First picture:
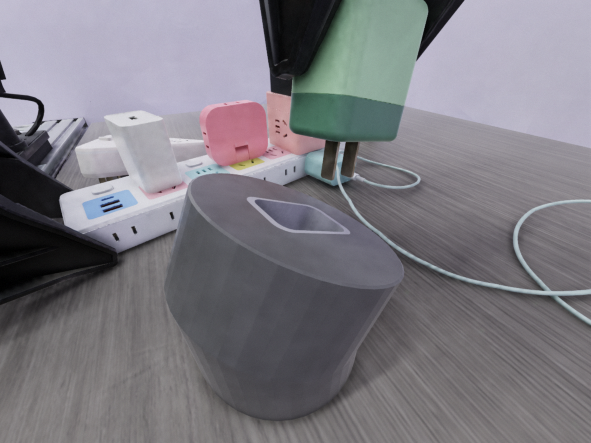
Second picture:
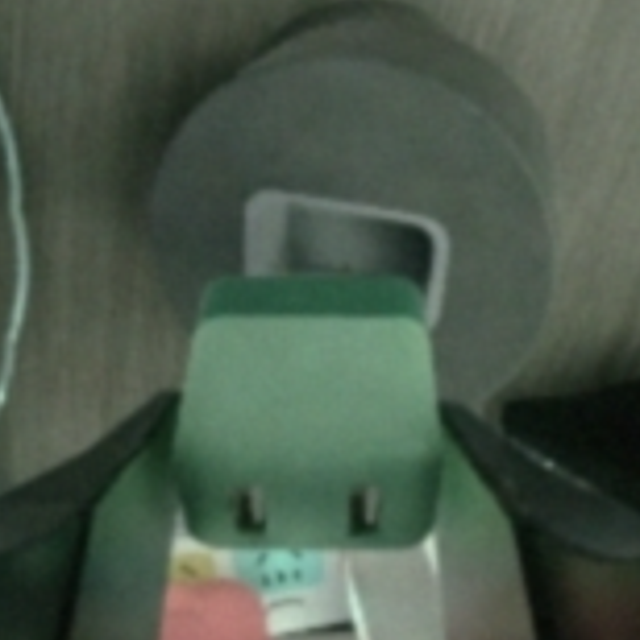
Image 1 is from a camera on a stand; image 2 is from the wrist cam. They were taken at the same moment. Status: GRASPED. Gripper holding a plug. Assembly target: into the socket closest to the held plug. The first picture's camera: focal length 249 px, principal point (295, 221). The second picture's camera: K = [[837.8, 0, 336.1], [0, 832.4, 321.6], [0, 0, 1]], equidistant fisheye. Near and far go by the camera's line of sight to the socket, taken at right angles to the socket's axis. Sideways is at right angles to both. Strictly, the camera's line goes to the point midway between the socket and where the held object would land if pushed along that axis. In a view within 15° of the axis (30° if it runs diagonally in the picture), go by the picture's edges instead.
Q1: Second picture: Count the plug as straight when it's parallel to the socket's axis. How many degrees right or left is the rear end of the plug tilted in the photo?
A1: 16.8° right.
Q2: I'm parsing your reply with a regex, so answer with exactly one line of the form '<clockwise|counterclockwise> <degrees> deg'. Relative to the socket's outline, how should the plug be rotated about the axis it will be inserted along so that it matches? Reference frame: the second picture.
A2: clockwise 2.8 deg
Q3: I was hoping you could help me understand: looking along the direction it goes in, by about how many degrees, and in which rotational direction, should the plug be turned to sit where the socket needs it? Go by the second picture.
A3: 2.8° clockwise
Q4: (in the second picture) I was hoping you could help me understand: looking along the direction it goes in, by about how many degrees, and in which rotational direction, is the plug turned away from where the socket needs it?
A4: 2.8° counterclockwise
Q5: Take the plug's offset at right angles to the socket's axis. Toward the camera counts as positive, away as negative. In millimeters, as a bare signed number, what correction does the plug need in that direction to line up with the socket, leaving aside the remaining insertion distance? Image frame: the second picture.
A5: -8.5
